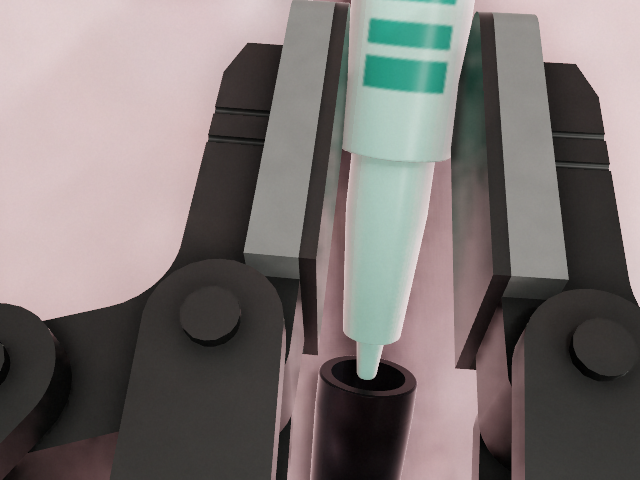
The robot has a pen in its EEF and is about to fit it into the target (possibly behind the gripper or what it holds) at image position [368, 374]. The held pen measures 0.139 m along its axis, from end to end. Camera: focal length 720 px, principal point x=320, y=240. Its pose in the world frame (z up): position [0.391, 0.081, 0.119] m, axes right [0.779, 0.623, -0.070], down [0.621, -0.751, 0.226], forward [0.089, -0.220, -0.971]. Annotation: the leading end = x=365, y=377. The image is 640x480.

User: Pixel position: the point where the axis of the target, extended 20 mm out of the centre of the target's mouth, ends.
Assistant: x=383, y=256

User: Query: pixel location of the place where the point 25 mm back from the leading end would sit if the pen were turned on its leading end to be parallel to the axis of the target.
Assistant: x=385, y=224

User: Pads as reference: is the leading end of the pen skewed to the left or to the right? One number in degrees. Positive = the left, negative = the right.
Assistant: 2

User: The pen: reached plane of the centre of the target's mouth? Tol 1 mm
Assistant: yes

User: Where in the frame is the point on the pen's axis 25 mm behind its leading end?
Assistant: x=384, y=228

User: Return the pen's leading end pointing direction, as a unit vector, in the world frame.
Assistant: [0.54, -0.83, -0.09]

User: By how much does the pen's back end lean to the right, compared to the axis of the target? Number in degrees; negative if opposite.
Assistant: 0

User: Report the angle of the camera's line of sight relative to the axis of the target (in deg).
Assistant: 67

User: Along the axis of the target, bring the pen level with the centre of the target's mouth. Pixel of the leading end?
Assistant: x=365, y=381

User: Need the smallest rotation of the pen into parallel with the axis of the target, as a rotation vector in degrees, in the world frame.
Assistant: [-4, -3, -1]

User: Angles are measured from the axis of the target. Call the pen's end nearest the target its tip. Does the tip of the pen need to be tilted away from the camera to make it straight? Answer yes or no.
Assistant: no

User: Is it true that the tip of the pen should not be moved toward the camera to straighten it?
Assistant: No

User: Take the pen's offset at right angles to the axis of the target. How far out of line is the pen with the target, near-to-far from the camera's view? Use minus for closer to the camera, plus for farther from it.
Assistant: -3.0 mm
